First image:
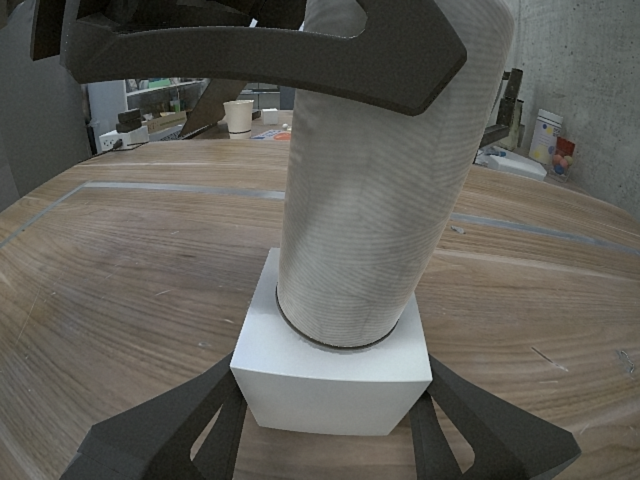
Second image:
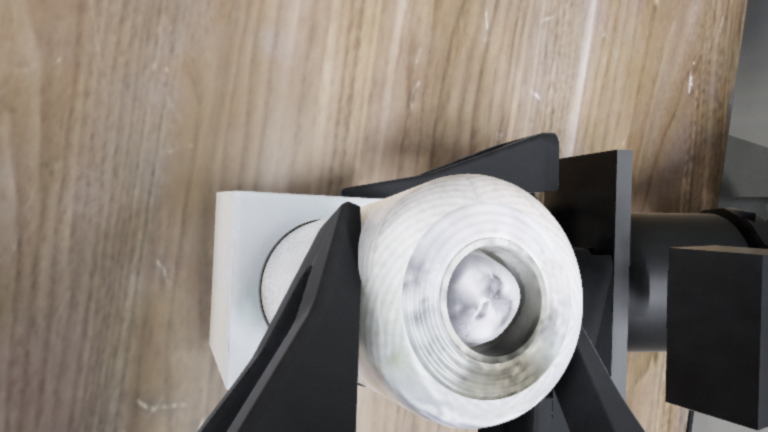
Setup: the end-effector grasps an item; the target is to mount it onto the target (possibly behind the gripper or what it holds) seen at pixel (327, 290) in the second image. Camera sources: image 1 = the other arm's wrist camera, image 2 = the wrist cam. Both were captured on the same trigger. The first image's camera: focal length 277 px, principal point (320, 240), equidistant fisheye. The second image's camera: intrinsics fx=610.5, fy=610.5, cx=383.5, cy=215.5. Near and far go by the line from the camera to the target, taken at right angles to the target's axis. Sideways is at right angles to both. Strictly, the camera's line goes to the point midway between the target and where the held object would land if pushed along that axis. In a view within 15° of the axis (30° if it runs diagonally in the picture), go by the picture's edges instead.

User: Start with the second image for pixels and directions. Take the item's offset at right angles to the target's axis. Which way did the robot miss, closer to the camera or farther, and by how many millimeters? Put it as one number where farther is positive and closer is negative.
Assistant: -0.9 mm
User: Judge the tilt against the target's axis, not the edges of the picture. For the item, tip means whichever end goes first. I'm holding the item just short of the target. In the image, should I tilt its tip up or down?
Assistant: Up
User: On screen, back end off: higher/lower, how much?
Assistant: Higher, 6.9°
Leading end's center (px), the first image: (339, 296)
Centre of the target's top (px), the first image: (336, 302)
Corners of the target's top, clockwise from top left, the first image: (270, 246), (406, 256), (434, 380), (227, 366)
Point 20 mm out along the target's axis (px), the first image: (340, 262)
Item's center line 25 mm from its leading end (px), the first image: (354, 243)
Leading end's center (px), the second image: (329, 289)
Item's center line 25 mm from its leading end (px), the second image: (353, 290)
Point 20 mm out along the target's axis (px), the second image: (344, 299)
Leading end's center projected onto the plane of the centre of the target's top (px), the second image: (326, 287)
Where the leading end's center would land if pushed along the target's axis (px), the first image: (338, 302)
